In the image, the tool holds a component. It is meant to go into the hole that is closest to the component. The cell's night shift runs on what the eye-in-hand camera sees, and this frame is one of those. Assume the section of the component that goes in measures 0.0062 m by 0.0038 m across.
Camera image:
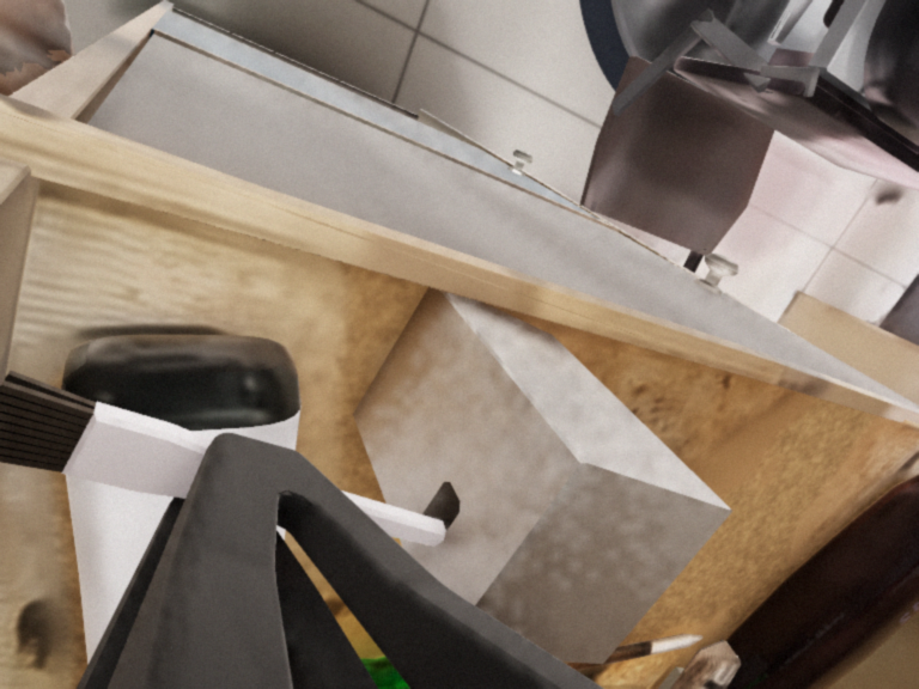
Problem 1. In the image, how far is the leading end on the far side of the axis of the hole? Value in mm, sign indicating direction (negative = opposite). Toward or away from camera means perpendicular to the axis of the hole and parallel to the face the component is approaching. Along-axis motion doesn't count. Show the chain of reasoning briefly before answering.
Leading end at (442, 534), hole at (440, 512)
Gap along the axis ≈ 0.1 mm
Pushed straight in, it lands at (442, 534)
Its miss has a component of 6.1 px toward the camera
Scale that way ≈ 3.04 px/mm
Offset = 6.1 / 3.04 = 2.0 mm
Answer: -2.0
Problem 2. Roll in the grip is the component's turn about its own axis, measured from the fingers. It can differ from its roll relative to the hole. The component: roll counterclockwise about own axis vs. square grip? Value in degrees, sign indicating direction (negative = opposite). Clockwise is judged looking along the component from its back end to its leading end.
-3
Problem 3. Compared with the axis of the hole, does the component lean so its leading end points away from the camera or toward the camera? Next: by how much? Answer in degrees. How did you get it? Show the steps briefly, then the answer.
If it were straight, the component would be seen about 54° from end-on
It's seen about 54° from end-on
Its back end leans 54 - 54 = 0°
Answer: 0°
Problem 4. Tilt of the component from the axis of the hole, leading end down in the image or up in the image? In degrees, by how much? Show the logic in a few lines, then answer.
Leading end at (442, 534)
50 mm back along its center line: (175, 464)
If it were straight, that would be at (169, 481)
The difference has a component of 18.0 px up in the image
At about 7.18 px/mm, that's 18.0 / 7.18 = 2.5 mm
Its back end leans asin(2.5 / 50) = 3° that way, so its leading end points down in the image
Answer: Down, 3°
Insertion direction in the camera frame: [0.78, 0.32, 0.54]
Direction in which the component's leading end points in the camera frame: [0.77, 0.37, 0.52]
